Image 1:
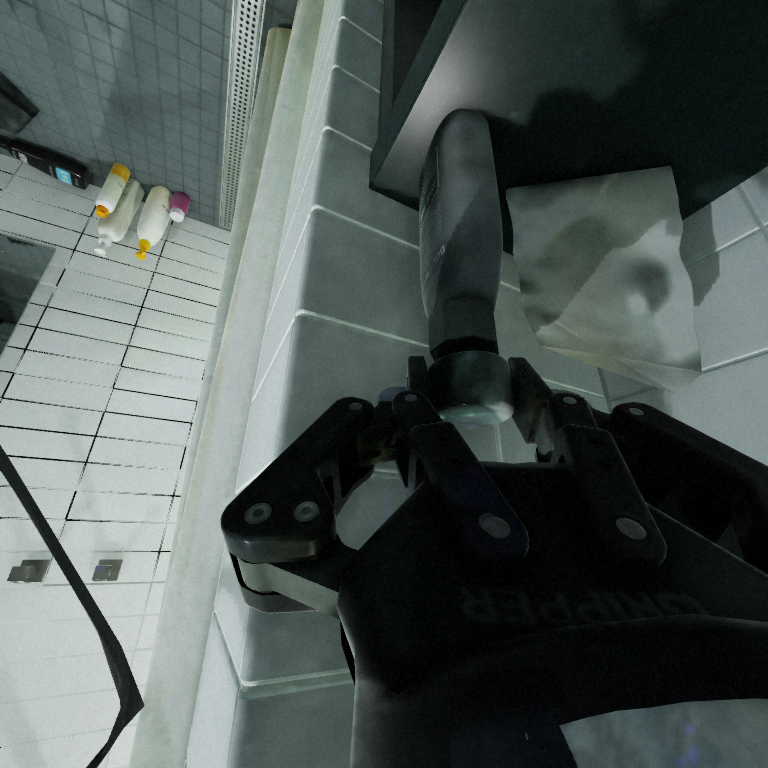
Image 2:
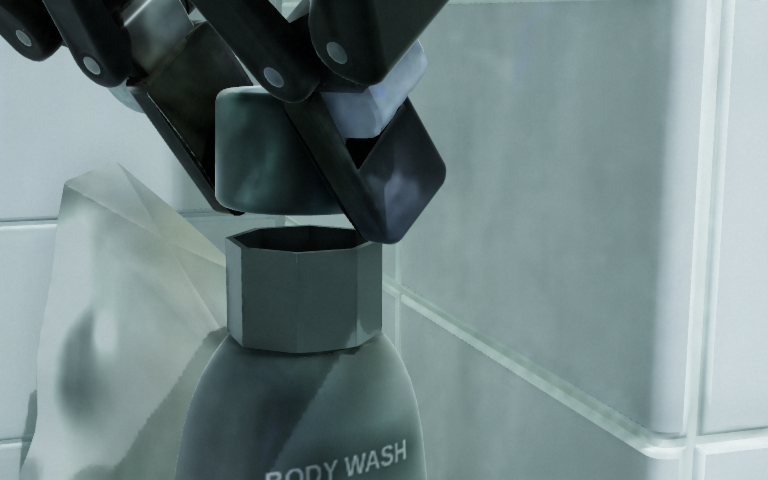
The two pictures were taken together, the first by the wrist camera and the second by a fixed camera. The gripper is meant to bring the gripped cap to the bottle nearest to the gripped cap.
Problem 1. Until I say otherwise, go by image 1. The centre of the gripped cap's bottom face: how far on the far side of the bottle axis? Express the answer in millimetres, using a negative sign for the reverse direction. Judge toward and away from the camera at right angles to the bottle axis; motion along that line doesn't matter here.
2
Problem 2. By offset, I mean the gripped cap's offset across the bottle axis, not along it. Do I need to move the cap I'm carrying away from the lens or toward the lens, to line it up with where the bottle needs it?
I need to move it toward the lens.
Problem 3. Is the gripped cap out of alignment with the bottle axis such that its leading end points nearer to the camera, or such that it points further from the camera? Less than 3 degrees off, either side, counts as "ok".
ok
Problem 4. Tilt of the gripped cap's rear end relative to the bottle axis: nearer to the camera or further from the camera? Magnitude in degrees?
1 degree further
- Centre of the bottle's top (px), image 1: (464, 353)
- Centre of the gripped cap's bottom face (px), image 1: (466, 368)
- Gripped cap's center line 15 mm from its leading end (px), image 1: (469, 399)
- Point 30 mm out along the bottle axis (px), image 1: (470, 416)
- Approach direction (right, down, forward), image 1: [0.02, -0.91, 0.40]
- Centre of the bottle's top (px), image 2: (303, 237)
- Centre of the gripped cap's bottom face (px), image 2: (306, 204)
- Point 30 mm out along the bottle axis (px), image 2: (302, 88)
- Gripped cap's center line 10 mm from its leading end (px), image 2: (306, 155)
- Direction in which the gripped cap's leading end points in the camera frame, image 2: [-0.02, 0.99, 0.17]
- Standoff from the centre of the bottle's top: 7 mm
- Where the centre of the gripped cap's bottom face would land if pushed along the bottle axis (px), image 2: (306, 236)
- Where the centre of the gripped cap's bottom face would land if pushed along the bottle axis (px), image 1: (465, 355)
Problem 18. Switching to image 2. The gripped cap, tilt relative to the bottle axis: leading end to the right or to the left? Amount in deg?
1 degree left
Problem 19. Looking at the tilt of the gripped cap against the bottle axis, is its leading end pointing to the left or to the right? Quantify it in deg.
1 degree left
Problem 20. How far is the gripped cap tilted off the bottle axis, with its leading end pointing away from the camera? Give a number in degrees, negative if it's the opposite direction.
-1
